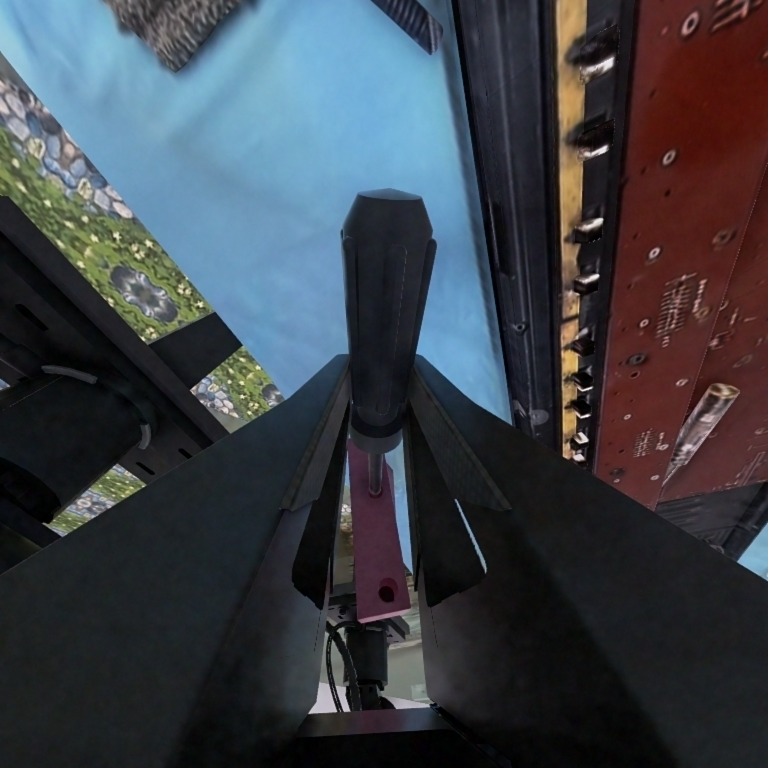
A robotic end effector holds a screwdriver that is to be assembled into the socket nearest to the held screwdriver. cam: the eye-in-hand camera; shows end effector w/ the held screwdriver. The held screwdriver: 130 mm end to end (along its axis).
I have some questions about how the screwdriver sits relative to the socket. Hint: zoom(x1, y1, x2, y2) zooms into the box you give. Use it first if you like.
zoom(330, 430, 430, 530)
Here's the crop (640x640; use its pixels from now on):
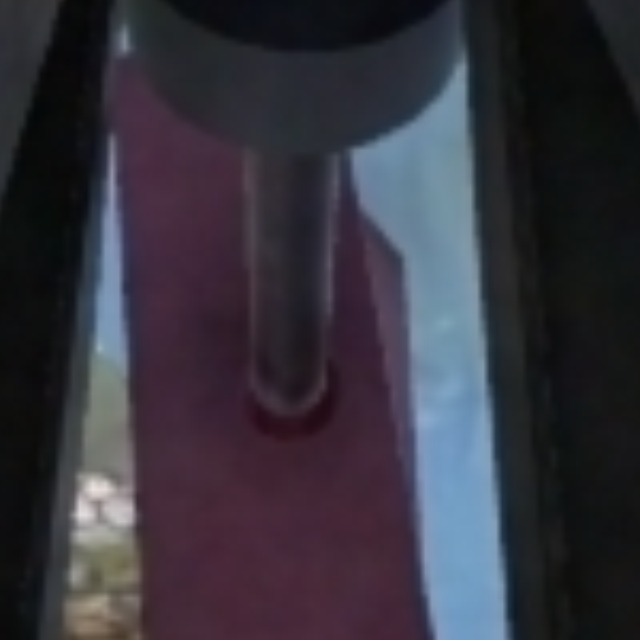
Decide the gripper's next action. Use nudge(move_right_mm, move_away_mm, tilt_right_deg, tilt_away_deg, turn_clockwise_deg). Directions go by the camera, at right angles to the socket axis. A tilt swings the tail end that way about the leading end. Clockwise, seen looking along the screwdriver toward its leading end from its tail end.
nudge(0.2, 0.4, -1, -2, 0)
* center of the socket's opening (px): (290, 389)
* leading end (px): (288, 385)
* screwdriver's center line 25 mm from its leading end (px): (297, 239)
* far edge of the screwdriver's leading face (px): (289, 348)
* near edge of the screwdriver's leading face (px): (287, 423)
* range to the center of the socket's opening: 14.9 cm
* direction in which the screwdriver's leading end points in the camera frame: [-0.05, 0.72, 0.69]
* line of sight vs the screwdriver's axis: 23 degrees
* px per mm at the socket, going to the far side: 11.8
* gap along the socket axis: 2.1 mm
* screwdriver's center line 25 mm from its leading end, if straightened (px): (290, 248)
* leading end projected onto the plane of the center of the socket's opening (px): (288, 394)
